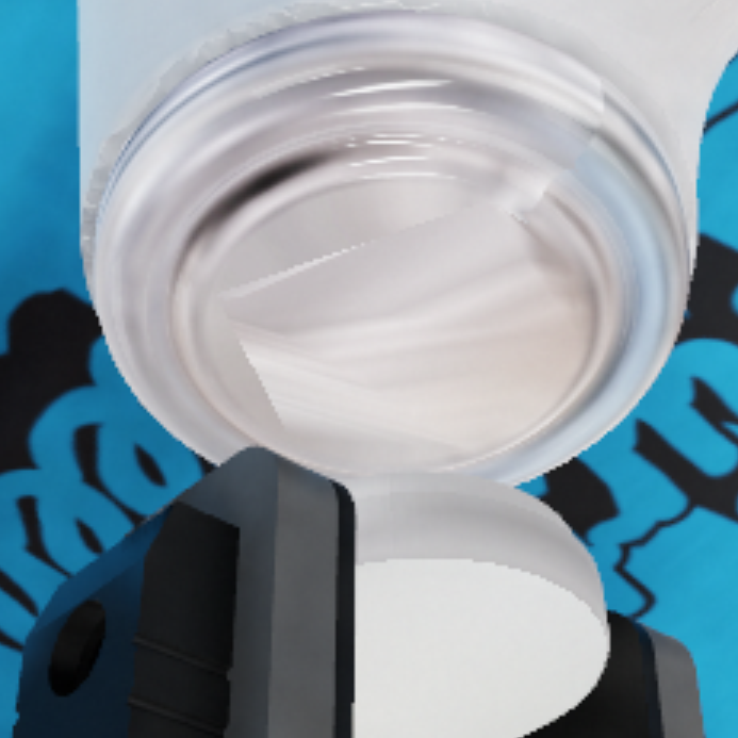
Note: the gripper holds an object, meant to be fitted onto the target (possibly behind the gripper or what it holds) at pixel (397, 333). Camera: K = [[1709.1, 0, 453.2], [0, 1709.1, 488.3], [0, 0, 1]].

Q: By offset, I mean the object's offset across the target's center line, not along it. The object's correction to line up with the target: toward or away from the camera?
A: Away
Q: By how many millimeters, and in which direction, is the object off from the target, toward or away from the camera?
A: 3.5 mm toward the camera
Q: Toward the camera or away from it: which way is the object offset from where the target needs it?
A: Toward
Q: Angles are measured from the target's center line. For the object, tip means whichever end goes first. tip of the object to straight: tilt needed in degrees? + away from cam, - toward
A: +6.7°
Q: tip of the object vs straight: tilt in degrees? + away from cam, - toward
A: -6.7°
